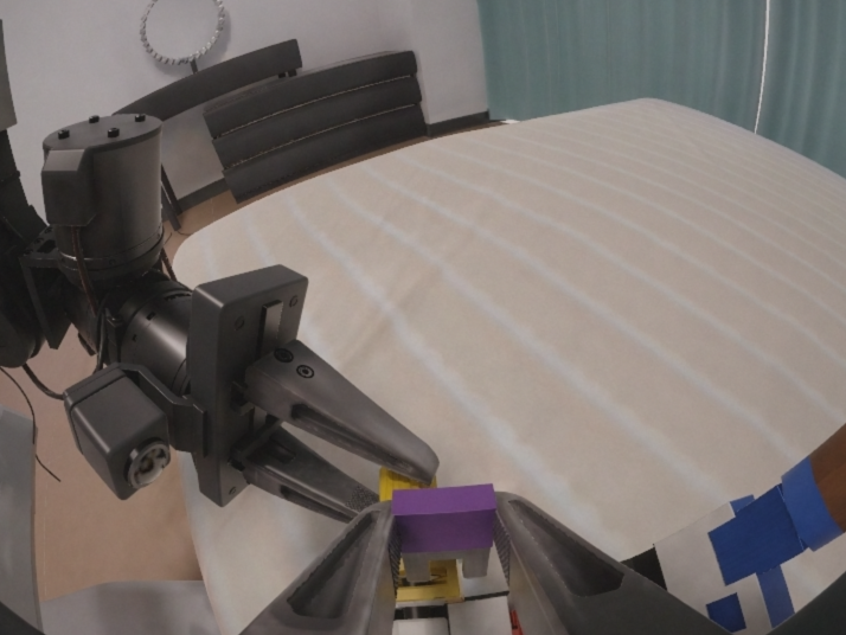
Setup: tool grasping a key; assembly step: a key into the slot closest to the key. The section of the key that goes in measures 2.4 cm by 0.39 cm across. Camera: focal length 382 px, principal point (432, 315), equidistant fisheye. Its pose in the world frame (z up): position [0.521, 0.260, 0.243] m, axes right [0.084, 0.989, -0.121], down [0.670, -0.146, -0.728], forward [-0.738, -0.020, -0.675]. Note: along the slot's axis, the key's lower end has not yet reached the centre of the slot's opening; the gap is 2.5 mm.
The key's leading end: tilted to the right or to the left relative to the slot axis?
Left
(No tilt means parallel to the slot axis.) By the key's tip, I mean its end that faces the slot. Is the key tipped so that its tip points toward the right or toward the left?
Its tip points toward the left.
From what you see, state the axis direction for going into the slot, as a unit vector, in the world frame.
[0.00, 0.00, -1.00]
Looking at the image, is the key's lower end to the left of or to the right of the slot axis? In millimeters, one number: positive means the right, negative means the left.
+12.6
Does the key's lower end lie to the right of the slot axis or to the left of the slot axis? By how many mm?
Right, 12.6 mm
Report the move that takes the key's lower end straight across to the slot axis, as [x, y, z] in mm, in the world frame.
[-1.1, -12.6, 0.0]
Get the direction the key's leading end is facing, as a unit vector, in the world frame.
[0.31, -0.10, -0.95]
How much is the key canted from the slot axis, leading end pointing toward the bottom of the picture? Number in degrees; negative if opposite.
+18
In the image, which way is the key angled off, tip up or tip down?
Tip down
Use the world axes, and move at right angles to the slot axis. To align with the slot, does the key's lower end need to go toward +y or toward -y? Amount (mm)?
-y, 12.6 mm
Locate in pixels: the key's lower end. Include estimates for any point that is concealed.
(446, 578)
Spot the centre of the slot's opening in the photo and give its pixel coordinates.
(407, 579)
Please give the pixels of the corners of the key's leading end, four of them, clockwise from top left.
(410, 576), (482, 571), (483, 578), (410, 583)
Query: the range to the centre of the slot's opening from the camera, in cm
13.2 cm
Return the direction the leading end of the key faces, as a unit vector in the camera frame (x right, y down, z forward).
[0.04, 0.91, 0.41]
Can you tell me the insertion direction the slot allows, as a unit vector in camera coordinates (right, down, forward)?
[0.12, 0.73, 0.67]
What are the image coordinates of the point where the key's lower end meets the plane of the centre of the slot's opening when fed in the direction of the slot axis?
(447, 579)
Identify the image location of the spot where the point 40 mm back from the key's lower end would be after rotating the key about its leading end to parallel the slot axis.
(430, 555)
